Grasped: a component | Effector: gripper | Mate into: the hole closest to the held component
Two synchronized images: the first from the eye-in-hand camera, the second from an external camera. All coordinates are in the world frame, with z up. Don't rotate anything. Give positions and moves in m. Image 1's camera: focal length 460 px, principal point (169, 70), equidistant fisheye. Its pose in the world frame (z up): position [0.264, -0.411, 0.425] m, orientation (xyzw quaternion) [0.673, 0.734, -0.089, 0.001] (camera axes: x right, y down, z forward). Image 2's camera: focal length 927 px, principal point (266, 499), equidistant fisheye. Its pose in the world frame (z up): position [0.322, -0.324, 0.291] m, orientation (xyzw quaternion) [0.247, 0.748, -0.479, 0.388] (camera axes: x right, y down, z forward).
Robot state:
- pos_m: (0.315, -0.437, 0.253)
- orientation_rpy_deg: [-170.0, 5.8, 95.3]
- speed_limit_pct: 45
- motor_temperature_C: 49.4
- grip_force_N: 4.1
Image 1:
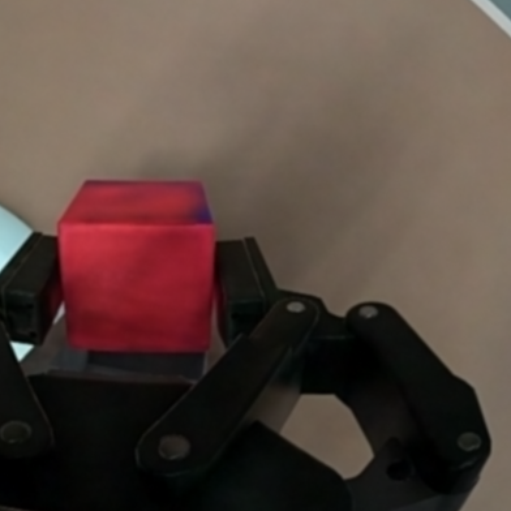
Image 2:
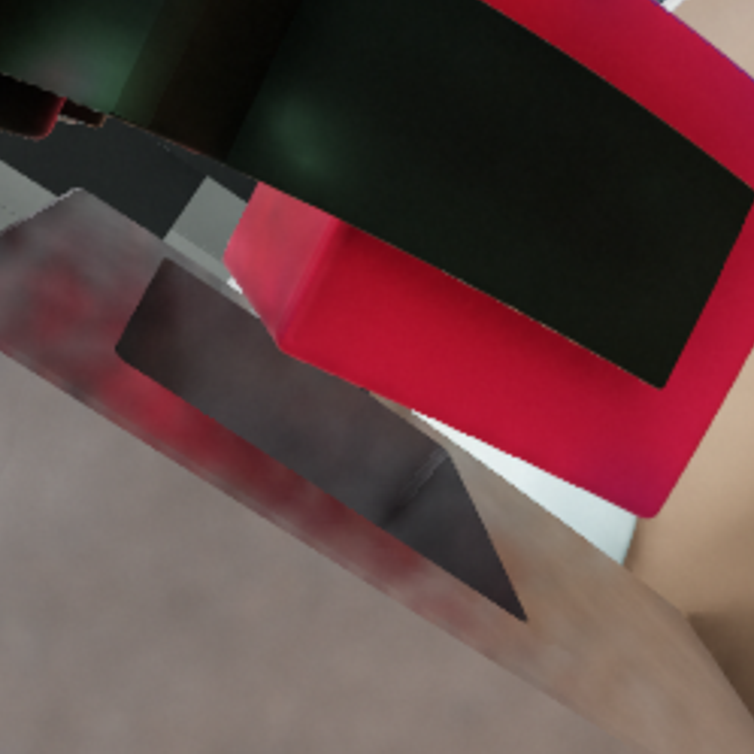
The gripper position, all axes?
(0.315, -0.437, 0.253)
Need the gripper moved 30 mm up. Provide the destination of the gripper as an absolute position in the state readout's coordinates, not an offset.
(0.315, -0.437, 0.283)
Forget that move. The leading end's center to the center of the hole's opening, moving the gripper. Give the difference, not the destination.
(0.010, 0.001, 0.007)
